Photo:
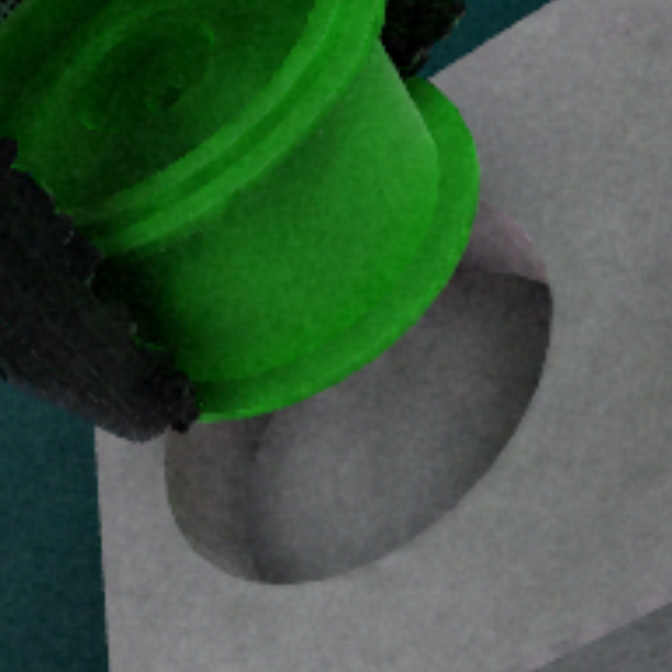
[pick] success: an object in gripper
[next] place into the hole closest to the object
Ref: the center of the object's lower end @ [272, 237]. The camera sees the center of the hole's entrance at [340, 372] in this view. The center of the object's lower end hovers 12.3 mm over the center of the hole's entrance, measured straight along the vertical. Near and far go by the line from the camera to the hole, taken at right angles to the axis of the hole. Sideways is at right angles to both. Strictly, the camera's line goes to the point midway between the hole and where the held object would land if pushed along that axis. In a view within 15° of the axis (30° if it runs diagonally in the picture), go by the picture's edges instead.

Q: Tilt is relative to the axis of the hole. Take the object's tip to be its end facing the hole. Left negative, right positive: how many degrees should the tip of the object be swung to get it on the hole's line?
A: 6°

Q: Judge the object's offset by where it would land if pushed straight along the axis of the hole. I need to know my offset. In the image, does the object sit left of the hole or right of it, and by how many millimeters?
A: Right of it, 4.0 mm

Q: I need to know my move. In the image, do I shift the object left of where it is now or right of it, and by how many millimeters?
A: Left of it, 4.0 mm

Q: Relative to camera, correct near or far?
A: Near

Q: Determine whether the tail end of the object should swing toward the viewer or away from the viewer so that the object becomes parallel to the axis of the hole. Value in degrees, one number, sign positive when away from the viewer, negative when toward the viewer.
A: 11

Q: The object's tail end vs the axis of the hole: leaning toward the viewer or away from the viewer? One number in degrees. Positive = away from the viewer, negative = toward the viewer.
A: -11

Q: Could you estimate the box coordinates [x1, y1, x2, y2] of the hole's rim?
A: [164, 193, 551, 583]

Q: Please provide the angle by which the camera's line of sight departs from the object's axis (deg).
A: 47

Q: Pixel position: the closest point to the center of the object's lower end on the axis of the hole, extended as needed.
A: [249, 287]

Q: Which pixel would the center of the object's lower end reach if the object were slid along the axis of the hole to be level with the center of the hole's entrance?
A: [360, 325]
